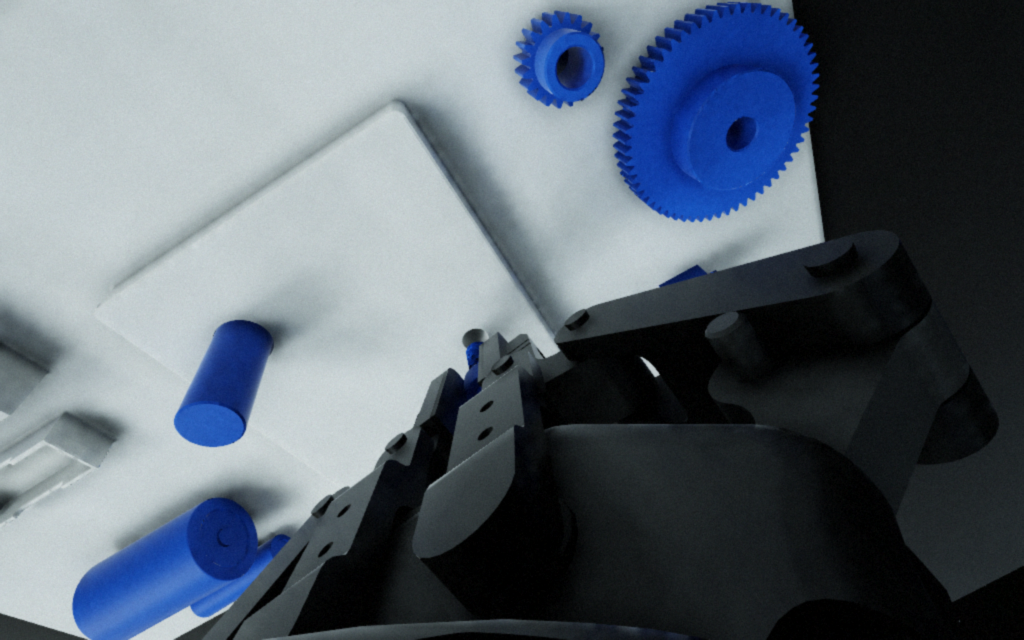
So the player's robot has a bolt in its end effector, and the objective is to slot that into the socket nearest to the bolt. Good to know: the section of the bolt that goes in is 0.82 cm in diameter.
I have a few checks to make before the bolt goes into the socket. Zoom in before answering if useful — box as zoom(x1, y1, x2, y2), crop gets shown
zoom(420, 300, 520, 400)
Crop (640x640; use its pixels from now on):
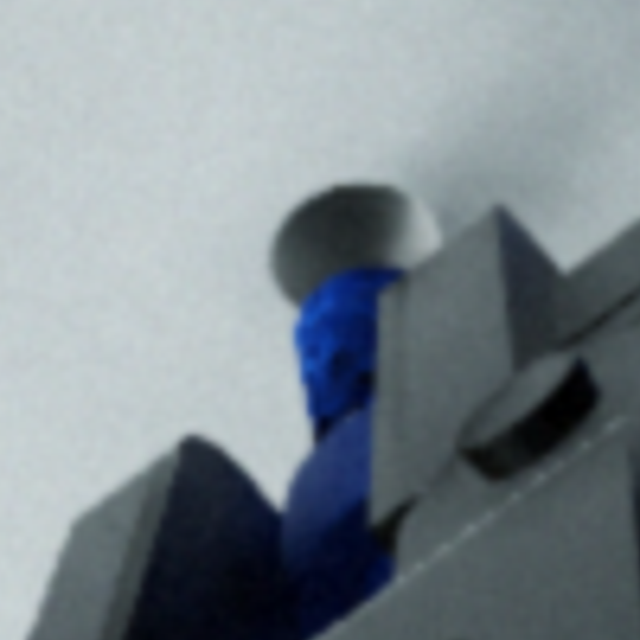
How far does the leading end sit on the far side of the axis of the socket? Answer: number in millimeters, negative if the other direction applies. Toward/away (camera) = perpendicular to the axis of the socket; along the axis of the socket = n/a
0
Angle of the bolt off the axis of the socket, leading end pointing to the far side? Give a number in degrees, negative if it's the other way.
+13
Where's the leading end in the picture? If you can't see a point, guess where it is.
x=371, y=331
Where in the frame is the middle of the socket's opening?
x=355, y=253
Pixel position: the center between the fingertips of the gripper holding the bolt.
x=430, y=570
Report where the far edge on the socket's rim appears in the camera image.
x=371, y=316
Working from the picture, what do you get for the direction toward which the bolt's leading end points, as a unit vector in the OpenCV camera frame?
[-0.17, -0.37, 0.91]
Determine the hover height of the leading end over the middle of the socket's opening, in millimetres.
6
